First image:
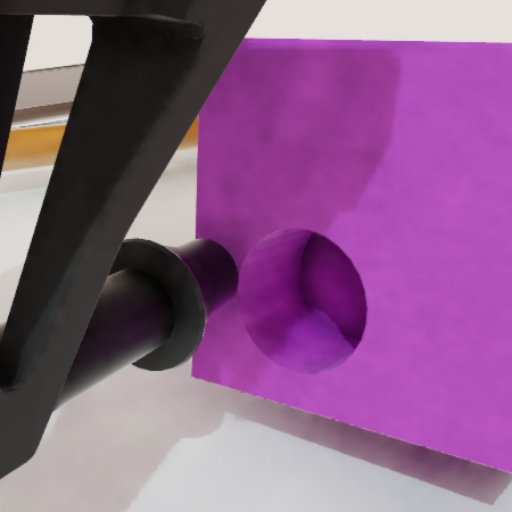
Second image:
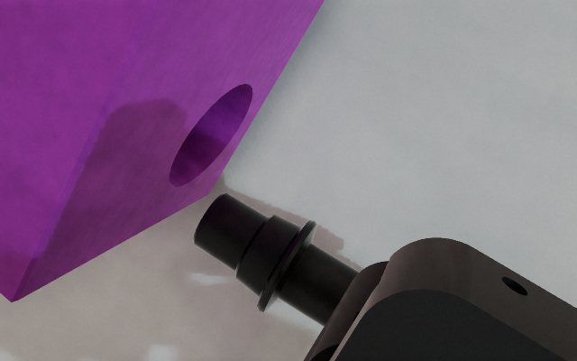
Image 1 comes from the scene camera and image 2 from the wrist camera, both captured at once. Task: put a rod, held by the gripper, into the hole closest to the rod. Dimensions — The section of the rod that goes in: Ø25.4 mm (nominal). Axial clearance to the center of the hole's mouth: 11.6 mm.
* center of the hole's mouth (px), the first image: [298, 302]
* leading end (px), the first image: [208, 272]
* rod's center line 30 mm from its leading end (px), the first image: [121, 318]
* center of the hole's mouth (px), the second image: [212, 136]
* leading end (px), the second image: [209, 217]
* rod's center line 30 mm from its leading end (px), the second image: [313, 282]
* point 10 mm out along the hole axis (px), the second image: [243, 160]
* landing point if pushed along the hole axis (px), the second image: [173, 189]
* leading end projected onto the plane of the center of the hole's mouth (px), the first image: [239, 263]
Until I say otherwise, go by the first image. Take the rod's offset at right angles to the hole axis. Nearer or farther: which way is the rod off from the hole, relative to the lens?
Farther
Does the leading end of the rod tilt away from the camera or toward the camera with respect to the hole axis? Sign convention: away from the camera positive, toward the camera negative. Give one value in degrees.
3
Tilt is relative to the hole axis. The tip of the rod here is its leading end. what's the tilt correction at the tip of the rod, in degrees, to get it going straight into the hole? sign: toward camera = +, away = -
+3°
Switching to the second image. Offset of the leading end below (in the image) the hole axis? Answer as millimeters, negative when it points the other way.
16.2
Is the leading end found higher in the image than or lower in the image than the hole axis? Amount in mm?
lower, 16.2 mm
